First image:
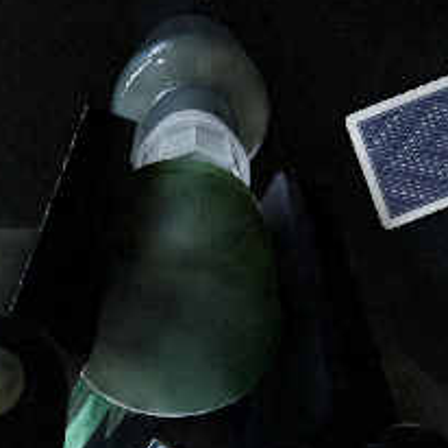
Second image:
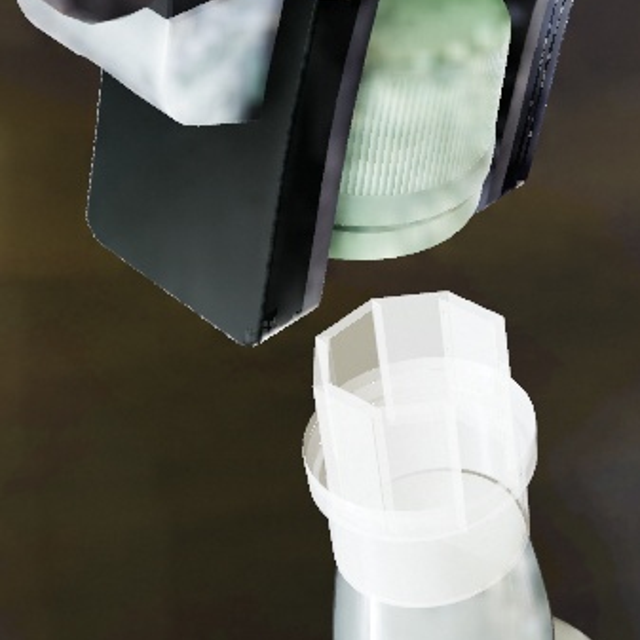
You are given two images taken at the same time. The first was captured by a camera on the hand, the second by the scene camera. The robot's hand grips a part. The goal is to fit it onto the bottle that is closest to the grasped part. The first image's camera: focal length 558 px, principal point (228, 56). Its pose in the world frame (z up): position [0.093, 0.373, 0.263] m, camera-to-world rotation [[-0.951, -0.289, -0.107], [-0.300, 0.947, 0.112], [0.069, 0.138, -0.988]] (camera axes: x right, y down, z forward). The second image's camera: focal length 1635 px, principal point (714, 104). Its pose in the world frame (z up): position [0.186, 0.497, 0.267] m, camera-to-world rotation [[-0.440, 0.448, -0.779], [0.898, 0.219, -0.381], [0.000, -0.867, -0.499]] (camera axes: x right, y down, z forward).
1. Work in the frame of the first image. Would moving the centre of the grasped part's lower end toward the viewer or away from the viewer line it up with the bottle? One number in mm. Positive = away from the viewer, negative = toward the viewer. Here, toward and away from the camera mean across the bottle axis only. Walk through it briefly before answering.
The first image: leading end at (180, 231), bottle at (192, 196)
The second image: leading end at (348, 176), bottle at (411, 351)
Let g be the gap along the axis, d the offset away from the first image's camera, and s the offset to the right in the first image
s ≈ -1.9 mm
In the first image it looks 4.9 mm out along the axis: 0.37 g + 0.93 d + 0.02 s = 4.9
In the second image it looks 17.0 mm out along the axis: 0.79 g - 0.24 d + 0.56 s = 17.0
Solving: g = 21.8 mm, d = -3.4 mm
Answer: +3.4
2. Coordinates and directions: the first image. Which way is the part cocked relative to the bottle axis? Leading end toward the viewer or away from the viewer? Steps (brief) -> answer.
If it were straight, the part would be seen about 25° from end-on
It's seen about 38° from end-on
Its back end leans 38 - 25 = 13° away from the viewer, so its leading end points toward the viewer
Answer: toward
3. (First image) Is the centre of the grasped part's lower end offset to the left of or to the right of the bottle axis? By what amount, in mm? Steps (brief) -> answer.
Leading end at (180, 231), bottle at (192, 196)
Gap along the axis ≈ 21.9 mm
Pushed straight on, it lands at (182, 178)
Its miss has a component of 10.2 px to the left
Scale that way ≈ 5.35 px/mm
Offset = 10.2 / 5.35 = 1.9 mm
Answer: left, 1.9 mm
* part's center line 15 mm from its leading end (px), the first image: (177, 310)
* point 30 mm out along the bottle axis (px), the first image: (193, 282)
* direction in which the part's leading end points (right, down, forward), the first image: [-0.05, -0.36, 0.93]
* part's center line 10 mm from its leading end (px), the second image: (359, 89)
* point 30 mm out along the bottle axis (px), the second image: (381, 94)
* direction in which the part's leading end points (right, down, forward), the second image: [-0.22, 0.82, 0.53]
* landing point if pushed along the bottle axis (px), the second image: (372, 359)
